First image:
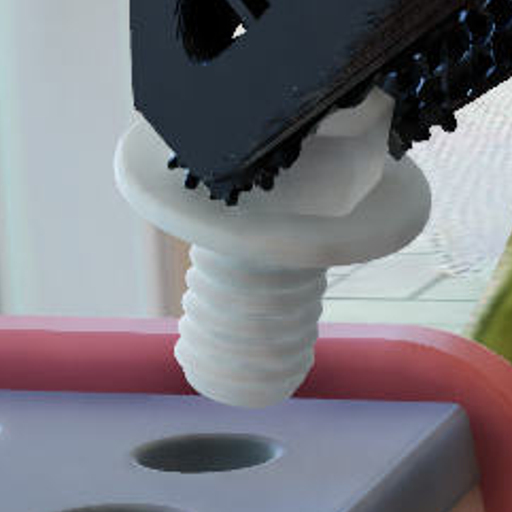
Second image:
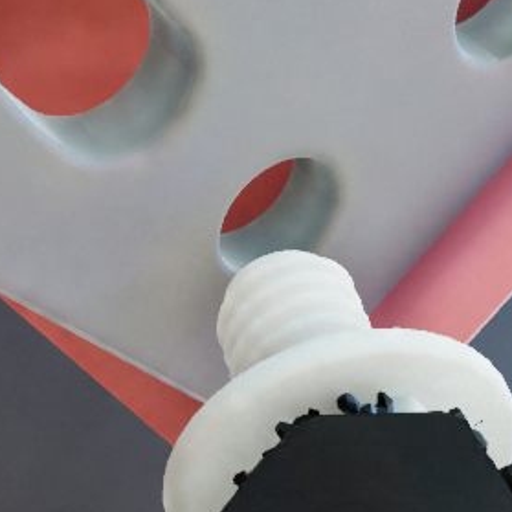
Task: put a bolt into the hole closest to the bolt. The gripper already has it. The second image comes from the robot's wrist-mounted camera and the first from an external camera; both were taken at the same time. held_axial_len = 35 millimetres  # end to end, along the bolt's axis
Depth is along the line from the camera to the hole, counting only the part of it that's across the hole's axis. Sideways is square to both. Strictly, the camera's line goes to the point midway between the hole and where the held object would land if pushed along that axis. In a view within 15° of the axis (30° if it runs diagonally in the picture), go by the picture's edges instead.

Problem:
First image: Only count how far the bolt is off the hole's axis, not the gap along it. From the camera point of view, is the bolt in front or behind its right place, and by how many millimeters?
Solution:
In front, 4.5 mm
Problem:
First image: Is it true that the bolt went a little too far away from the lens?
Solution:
No
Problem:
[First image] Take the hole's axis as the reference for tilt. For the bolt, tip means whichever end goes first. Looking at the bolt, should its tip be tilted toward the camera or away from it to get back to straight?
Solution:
toward
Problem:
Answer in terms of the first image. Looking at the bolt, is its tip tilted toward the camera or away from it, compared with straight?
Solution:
away
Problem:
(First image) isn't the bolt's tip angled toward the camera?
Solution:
no
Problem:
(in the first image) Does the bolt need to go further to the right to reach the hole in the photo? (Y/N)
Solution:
N
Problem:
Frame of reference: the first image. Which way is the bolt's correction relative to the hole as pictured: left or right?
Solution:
Left
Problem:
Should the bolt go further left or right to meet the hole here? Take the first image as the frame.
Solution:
left
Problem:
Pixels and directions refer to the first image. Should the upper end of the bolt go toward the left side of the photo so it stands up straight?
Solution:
Yes
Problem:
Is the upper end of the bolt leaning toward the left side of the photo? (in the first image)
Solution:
No
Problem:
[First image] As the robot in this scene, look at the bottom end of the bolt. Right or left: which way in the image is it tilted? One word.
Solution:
left
